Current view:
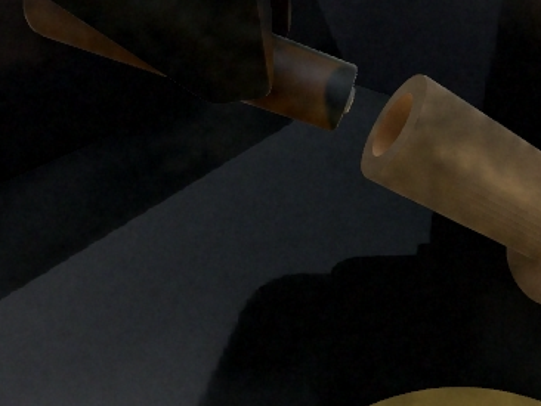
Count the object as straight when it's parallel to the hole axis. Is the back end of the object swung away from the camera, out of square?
Yes
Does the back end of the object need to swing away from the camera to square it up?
No
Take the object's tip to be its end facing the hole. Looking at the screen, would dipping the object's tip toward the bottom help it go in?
Yes
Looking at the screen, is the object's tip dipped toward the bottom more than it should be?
No
